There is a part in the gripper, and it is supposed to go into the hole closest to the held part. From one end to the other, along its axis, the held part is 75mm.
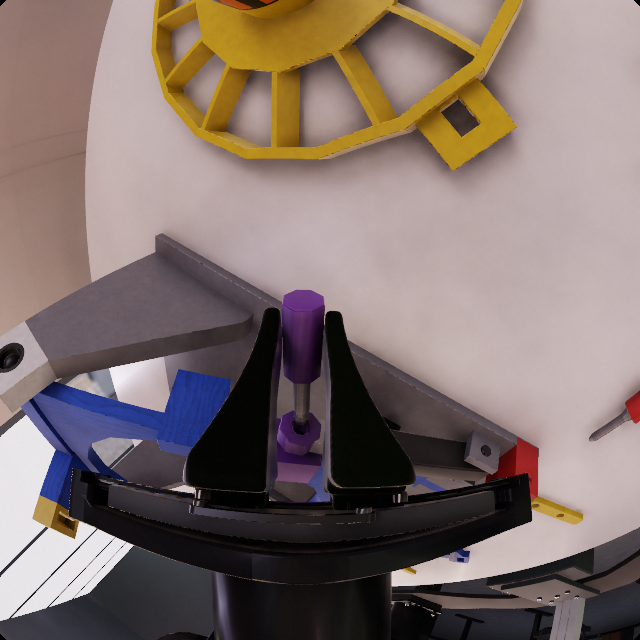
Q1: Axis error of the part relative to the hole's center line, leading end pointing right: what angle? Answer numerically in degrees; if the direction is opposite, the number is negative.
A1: 13
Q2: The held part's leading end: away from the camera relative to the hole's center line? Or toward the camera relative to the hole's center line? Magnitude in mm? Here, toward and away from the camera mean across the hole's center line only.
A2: 1.6 mm away
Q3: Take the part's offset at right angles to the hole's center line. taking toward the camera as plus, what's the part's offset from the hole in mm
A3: -1.6 mm
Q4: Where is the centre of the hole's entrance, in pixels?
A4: (301, 427)
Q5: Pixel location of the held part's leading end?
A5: (301, 422)
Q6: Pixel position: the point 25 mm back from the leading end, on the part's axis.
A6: (301, 391)
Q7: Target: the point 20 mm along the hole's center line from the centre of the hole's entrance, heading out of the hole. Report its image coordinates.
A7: (310, 406)
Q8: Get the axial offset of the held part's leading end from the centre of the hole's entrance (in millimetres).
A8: 2.0
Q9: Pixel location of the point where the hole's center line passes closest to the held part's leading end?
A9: (301, 425)
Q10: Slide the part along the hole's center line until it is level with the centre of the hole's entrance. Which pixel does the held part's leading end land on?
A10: (300, 424)
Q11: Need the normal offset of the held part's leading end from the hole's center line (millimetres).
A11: 1.8
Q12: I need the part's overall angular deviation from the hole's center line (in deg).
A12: 13
